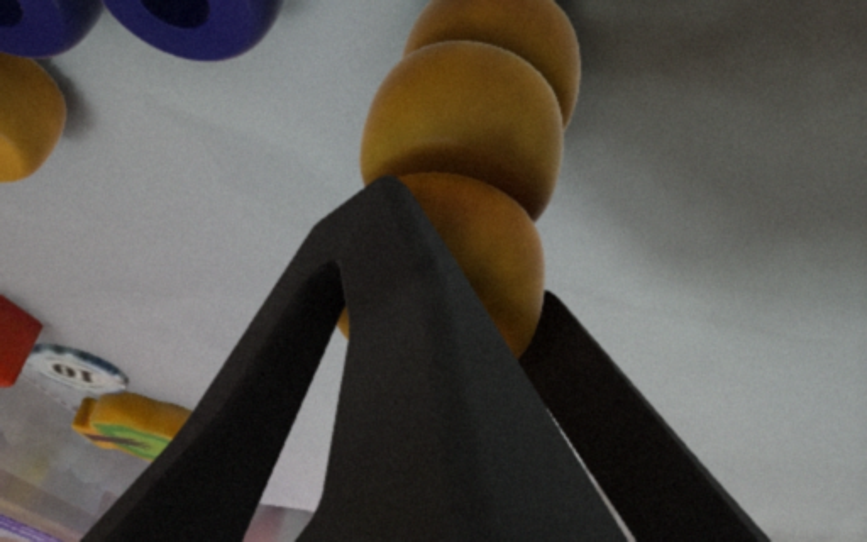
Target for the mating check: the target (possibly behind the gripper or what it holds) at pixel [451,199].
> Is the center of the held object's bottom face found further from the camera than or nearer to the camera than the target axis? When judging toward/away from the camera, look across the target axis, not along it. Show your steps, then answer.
Leading end at [449, 228], target at [451, 199]
Gap along the axis ≈ 1.1 mm
Pushed straight on, it lands at [450, 222]
Its miss has a component of 22.6 px further from the camera
Scale that way ≈ 4.15 px/mm
Offset = 22.6 / 4.15 = 5.4 mm
Final answer: Further
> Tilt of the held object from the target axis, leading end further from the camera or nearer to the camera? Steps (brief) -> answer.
If it were straight, the held object would be seen about 56° from end-on
It's seen about 52° from end-on
Its tail end leans 56 - 52 = 4° nearer to the camera, so its leading end points further from the camera
Final answer: Further
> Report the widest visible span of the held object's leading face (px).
180
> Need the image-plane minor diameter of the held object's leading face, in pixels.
112
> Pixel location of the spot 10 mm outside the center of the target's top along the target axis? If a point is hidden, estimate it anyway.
[439, 259]
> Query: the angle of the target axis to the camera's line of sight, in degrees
53
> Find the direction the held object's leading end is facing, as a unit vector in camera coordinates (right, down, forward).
[0.18, -0.80, 0.57]
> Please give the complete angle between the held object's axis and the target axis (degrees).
4
